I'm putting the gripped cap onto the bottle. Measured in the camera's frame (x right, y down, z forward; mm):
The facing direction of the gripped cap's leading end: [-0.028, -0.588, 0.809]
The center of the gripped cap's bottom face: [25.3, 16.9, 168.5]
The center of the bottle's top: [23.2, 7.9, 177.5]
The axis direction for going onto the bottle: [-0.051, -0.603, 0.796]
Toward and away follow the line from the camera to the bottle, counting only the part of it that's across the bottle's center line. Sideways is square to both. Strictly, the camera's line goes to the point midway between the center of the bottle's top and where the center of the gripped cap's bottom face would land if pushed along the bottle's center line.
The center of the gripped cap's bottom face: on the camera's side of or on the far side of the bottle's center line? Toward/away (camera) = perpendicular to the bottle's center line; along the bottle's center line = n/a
far side

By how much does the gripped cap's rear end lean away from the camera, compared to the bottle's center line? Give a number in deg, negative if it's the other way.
-1

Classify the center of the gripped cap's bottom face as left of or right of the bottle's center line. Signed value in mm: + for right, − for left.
+1.0

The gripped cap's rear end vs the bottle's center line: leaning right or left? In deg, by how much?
left, 1°
